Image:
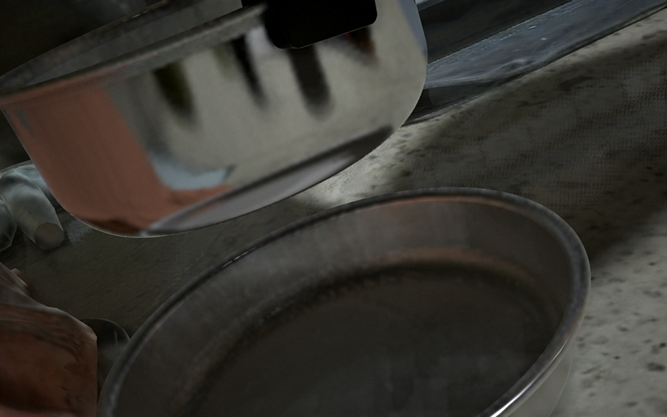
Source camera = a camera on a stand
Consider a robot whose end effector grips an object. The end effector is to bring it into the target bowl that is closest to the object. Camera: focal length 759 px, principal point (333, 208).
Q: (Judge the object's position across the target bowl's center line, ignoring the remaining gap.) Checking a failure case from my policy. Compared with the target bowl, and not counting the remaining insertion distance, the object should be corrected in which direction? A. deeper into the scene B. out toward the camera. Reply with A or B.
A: B

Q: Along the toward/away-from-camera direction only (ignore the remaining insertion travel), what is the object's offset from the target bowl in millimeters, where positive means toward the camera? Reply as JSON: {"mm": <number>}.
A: {"mm": -21.6}

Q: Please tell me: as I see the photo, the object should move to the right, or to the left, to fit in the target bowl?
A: To the right

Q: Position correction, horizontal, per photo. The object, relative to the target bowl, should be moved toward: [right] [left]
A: Right
